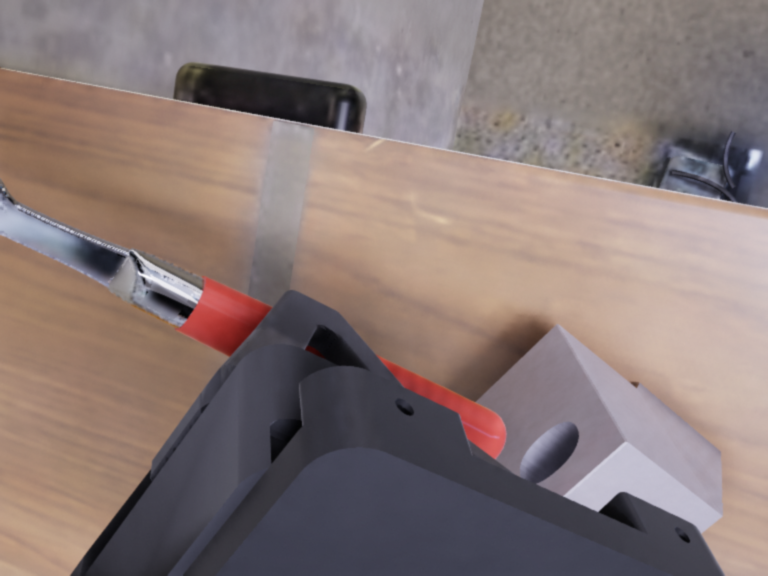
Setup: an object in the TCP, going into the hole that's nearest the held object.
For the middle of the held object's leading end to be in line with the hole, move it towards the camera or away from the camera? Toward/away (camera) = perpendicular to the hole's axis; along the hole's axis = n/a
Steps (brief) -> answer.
Leading end at [493, 449], hole at [548, 452]
Gap along the axis ≈ 12.2 mm
Pushed straight in, it lands at [526, 472]
Its miss has a component of 6.6 px away from the camera
Scale that way ≈ 2.37 px/mm
Offset = 6.6 / 2.37 = 2.8 mm
Final answer: Towards
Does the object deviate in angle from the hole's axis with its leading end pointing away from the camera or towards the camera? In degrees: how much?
4° away
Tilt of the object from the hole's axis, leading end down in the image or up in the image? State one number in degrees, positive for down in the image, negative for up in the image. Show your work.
Leading end at [493, 449]
50 mm back along its center line: [332, 371]
If it were straight, that would be at [344, 343]
The difference has a component of 29.6 px down in the image
At about 4.35 px/mm, that's 29.6 / 4.35 = 6.8 mm
Its tail end leans asin(6.8 / 50) = 8° that way, so its leading end points up in the image
Final answer: -8
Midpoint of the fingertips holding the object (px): [291, 331]
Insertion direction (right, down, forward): [0.74, 0.56, 0.36]
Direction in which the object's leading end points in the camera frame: [0.79, 0.44, 0.42]
